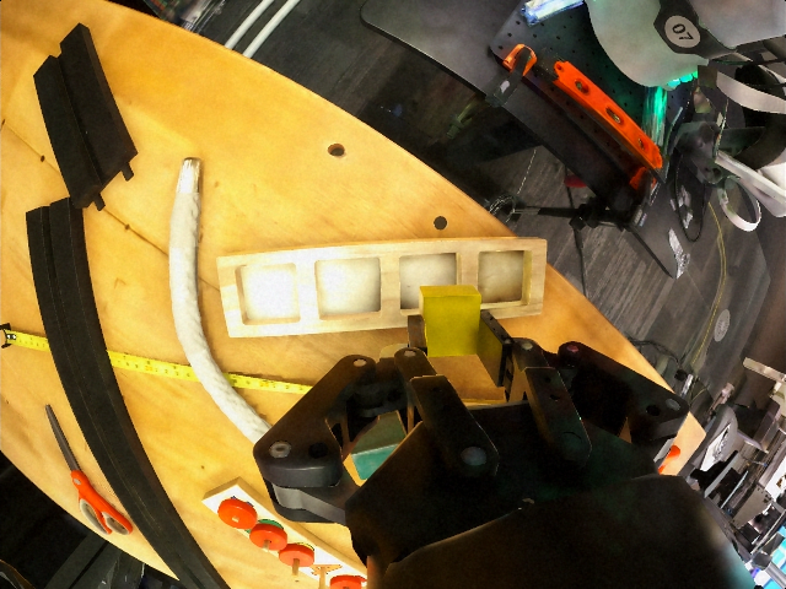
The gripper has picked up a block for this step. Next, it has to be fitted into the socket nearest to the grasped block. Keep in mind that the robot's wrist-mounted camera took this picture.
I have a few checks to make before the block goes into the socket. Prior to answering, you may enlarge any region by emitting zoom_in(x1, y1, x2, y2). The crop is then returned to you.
zoom_in(350, 210, 500, 360)
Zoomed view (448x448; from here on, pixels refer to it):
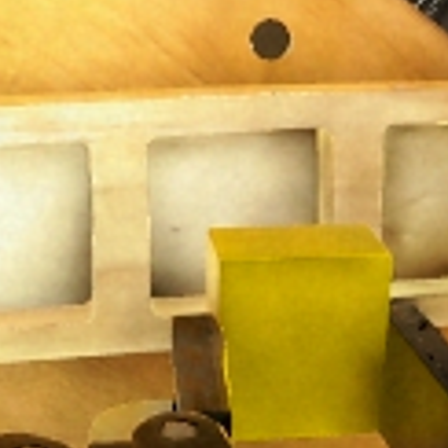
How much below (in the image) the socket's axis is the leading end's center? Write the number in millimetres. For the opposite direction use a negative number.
8.1
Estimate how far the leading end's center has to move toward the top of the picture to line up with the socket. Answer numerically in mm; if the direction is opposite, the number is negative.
8.1
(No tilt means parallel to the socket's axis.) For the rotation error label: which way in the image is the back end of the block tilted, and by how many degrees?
Left, 4°
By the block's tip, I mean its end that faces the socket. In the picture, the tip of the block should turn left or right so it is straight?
left
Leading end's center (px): (285, 312)
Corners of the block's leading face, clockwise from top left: (206, 227), (368, 222), (357, 391), (205, 399)
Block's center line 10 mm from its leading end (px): (297, 335)
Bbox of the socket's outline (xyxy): [144, 126, 332, 318]
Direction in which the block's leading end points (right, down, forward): [-0.04, -0.32, 0.95]
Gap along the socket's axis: 36.1 mm
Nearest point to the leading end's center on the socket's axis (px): (288, 268)
